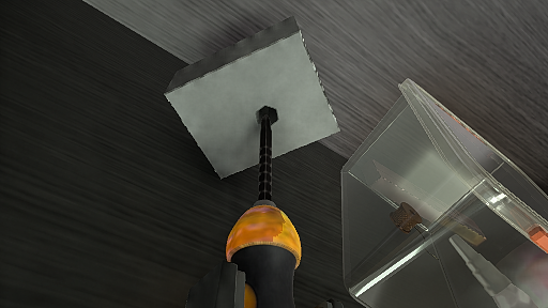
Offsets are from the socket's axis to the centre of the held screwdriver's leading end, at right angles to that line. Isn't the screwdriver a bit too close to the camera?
Yes
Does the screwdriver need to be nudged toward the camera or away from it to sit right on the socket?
Away from it
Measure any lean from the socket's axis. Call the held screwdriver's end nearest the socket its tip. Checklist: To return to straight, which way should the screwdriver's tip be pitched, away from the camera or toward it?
The tip should be pitched 12.8° away from the camera.
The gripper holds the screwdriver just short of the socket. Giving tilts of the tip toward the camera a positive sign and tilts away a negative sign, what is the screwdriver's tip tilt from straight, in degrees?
+12.8°
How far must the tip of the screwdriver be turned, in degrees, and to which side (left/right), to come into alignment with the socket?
1.7 degrees, left
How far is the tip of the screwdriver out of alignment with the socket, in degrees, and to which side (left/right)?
1.7 degrees, right
